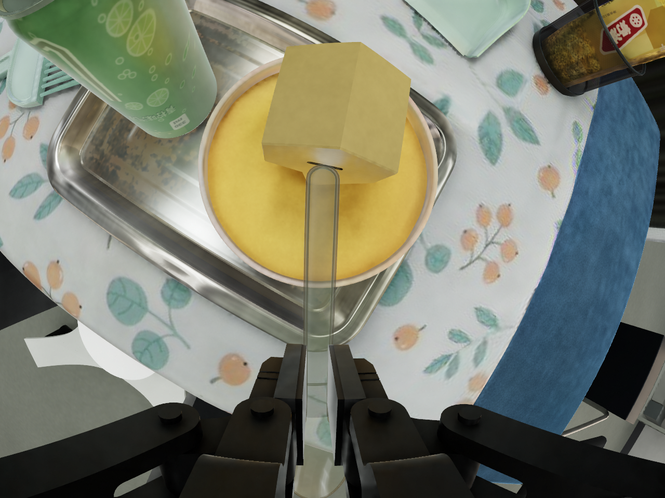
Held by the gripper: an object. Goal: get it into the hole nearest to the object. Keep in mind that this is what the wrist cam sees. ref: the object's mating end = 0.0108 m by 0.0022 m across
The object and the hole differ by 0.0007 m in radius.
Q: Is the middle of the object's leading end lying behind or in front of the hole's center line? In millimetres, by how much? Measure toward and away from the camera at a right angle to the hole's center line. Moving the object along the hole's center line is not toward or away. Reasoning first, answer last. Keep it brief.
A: Leading end at (323, 164), hole at (325, 165)
Gap along the axis ≈ 0.3 mm
Pushed straight in, it lands at (323, 163)
Its miss has a component of 1.6 px toward the viewer
Scale that way ≈ 0.64 px/mm
Offset = 1.6 / 0.64 = 2.5 mm
=> In front, 2.5 mm
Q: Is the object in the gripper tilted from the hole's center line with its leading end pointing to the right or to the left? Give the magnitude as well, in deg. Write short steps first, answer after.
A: Leading end at (323, 164)
50 mm back along its center line: (318, 320)
If it were straight, that would be at (296, 316)
The difference has a component of 22.5 px to the right
At about 3.08 px/mm, that's 22.5 / 3.08 = 7.3 mm
Its tail end leans asin(7.3 / 50) = 8° that way, so its leading end points to the left
=> Left, 8°
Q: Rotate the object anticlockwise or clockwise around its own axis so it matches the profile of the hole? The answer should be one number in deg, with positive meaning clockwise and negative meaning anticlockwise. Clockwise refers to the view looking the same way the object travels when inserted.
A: +1
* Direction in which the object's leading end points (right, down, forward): [0.03, -1.00, -0.03]
